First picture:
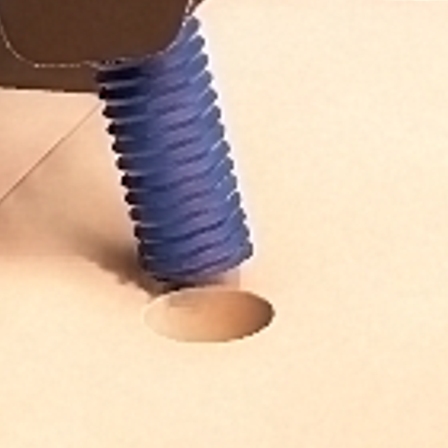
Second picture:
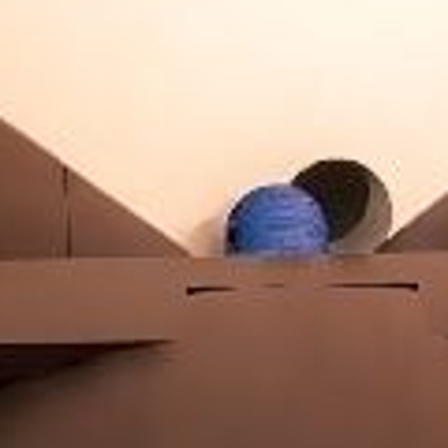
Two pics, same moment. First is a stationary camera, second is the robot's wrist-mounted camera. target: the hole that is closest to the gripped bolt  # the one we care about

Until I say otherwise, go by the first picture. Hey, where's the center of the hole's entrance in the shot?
[208, 312]
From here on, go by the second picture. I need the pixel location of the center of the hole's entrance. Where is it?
[335, 215]
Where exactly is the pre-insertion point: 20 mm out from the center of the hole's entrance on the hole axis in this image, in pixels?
[366, 253]
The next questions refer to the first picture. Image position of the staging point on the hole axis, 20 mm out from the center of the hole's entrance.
[200, 39]
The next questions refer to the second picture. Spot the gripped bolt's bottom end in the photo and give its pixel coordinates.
[276, 231]
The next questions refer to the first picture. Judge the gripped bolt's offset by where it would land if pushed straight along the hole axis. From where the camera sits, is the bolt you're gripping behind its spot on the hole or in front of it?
Behind
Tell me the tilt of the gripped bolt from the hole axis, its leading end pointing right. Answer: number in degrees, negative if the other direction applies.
11
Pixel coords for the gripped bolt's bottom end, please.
[198, 261]
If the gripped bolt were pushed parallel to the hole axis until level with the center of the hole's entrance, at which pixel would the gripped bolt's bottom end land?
[199, 283]
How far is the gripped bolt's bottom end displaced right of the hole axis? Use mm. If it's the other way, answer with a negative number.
-0.6
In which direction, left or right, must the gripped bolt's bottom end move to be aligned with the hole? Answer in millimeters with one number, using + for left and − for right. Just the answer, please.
-0.6
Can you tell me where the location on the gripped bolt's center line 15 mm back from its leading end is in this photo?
[149, 63]
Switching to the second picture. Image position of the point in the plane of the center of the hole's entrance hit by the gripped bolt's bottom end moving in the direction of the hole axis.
[274, 228]
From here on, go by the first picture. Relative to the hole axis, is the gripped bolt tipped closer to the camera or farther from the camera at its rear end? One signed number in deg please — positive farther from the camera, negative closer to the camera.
5
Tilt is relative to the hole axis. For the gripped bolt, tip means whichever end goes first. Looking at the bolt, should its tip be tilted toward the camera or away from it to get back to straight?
away
